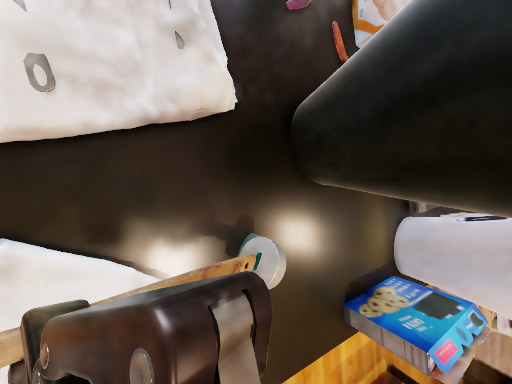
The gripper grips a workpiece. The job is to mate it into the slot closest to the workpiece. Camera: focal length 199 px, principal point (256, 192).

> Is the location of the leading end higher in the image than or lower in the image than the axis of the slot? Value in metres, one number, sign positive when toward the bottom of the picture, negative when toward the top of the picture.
0.0016
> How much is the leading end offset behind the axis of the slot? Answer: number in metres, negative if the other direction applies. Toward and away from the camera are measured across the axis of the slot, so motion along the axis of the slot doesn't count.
0.0036
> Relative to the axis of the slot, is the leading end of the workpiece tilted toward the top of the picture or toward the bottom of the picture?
Up
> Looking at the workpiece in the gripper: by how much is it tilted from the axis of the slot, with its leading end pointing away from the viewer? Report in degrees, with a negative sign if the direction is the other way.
10.0
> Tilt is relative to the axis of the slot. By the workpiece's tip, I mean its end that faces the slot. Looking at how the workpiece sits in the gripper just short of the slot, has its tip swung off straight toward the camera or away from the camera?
Its tip has swung 10.0° away from the camera.
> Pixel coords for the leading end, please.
(253, 261)
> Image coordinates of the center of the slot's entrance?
(256, 261)
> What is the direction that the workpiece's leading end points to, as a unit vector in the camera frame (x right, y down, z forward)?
[0.48, 0.12, 0.87]
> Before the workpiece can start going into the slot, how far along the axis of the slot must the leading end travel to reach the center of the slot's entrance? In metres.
0.0019 m
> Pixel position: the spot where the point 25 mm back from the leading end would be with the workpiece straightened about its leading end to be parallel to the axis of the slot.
(240, 258)
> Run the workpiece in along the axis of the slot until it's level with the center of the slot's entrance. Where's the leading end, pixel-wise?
(254, 261)
